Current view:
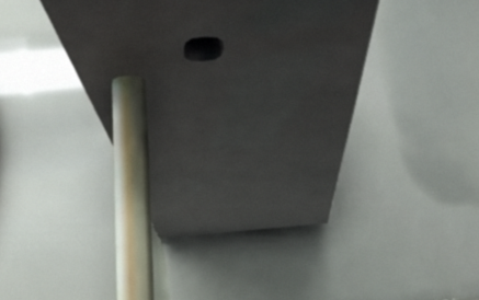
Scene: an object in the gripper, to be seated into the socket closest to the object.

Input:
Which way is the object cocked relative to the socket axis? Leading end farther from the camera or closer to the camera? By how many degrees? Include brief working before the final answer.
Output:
If it were straight, the object would be seen about 57° from end-on
It's seen about 61° from end-on
Its rear end leans 61 - 57 = 4° farther from the camera, so its leading end points closer to the camera
Final answer: 4° closer
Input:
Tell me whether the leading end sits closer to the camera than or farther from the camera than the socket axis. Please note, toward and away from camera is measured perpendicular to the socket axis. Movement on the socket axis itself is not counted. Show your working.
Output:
Leading end at (129, 84), socket at (203, 49)
Gap along the axis ≈ 2.7 mm
Pushed straight in, it lands at (128, 66)
Its miss has a component of 13.1 px farther from the camera
Scale that way ≈ 4.65 px/mm
Offset = 13.1 / 4.65 = 2.8 mm
Final answer: farther
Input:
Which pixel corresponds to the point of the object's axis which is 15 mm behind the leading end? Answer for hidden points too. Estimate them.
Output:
(132, 195)
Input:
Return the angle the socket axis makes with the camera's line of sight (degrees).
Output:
54
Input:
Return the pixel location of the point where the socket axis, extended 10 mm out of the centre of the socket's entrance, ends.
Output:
(209, 119)
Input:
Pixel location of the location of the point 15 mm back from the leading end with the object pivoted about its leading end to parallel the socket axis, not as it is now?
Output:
(131, 192)
